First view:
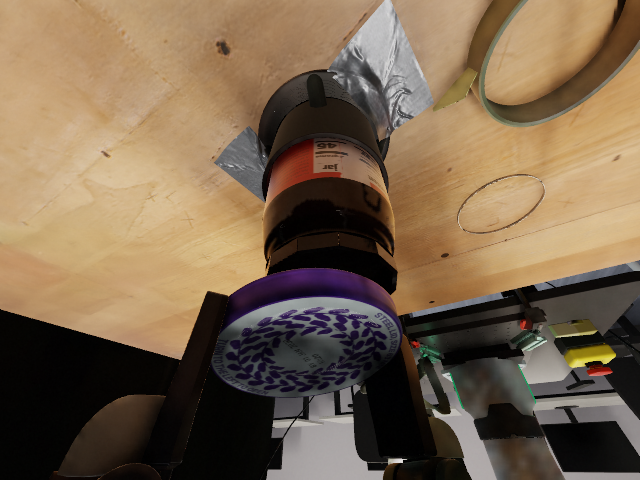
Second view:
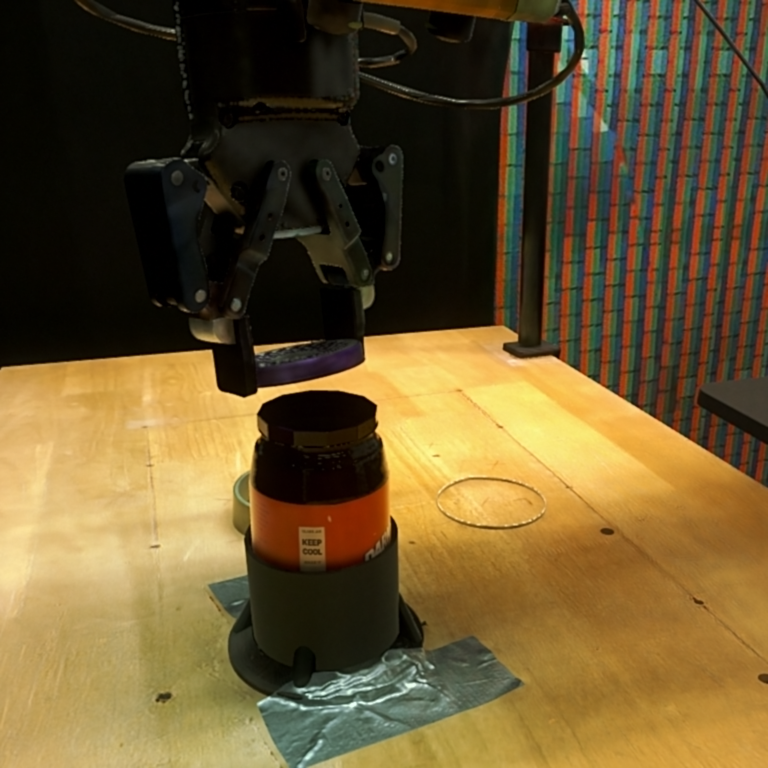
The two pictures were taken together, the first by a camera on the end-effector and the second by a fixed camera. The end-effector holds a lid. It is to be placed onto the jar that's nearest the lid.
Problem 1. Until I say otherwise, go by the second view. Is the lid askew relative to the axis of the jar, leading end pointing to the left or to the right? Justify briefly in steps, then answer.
Leading end at (297, 372)
10 mm back along its center line: (293, 351)
If it were straight, that would be at (296, 352)
The difference has a component of 3.1 px to the left
At about 2.12 px/mm, that's 3.1 / 2.12 = 1.5 mm
Its tail end leans asin(1.5 / 10) = 9° that way, so its leading end points to the right
Answer: right
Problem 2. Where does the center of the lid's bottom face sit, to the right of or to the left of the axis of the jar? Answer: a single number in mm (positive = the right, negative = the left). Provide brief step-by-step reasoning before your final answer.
Leading end at (297, 372), jar at (317, 409)
Gap along the axis ≈ 22.1 mm
Pushed straight on, it lands at (298, 415)
Its miss has a component of 19.1 px to the left
Scale that way ≈ 2.05 px/mm
Offset = 19.1 / 2.05 = 9.3 mm
Answer: -9.3
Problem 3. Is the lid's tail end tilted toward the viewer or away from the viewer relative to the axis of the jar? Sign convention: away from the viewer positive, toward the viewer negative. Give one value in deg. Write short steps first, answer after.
Leading end at (297, 372)
10 mm back along its center line: (293, 351)
If it were straight, that would be at (296, 352)
The difference has a component of 1.0 px away from the viewer
At about 0.6 px/mm, that's 1.0 / 0.6 = 1.7 mm
Its tail end leans asin(1.7 / 10) = 10° that way, so its leading end points toward the viewer
Answer: 10
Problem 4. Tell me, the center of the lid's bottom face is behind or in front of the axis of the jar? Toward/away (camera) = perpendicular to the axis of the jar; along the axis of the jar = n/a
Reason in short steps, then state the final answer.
The second view: leading end at (297, 372), jar at (317, 409)
The first view: leading end at (307, 333), jar at (330, 288)
Let g be the gap along the axis, d the offset away from the second view's camera, and s the offset to the right in the second view
s ≈ -9.3 mm
In the second view it looks 18.2 mm out along the axis: 0.94 g + 0.35 d = 18.2
In the first view it looks -9.5 mm across the axis (right is positive): 0.96 d + 0.28 s = -9.5
Solving: g = 22.0 mm, d = -7.2 mm
Answer: in front
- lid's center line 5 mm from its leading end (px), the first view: (308, 346)
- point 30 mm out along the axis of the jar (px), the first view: (334, 360)
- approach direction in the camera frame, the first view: [-0.01, -0.74, 0.67]
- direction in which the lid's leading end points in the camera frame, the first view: [-0.12, -0.60, 0.79]
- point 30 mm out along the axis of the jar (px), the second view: (315, 351)
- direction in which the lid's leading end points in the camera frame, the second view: [0.17, 0.97, 0.18]
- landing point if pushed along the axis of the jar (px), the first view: (308, 281)
